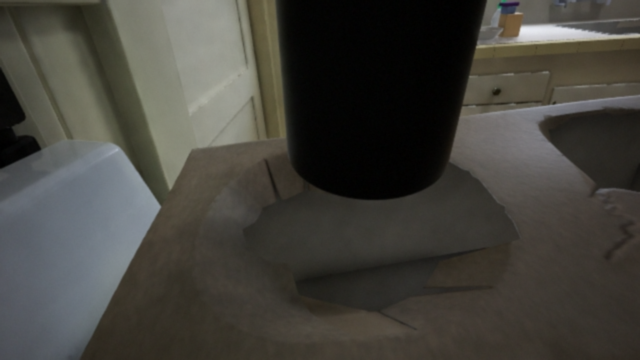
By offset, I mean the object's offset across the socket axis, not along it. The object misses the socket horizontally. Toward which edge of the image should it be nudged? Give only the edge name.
left
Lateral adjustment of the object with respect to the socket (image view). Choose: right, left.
Left
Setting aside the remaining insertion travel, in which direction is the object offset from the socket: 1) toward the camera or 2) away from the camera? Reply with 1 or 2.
2
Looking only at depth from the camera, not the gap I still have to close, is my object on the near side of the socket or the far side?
It's on the far side.
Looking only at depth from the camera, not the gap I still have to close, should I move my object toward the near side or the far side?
Toward the near side.
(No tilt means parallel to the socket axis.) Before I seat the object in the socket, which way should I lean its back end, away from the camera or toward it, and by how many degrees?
Away from the camera, by 9 degrees.
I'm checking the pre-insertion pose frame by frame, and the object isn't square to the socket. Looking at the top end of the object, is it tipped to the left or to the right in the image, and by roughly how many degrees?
To the right, about 4°
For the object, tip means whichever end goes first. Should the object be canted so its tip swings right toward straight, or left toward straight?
Right
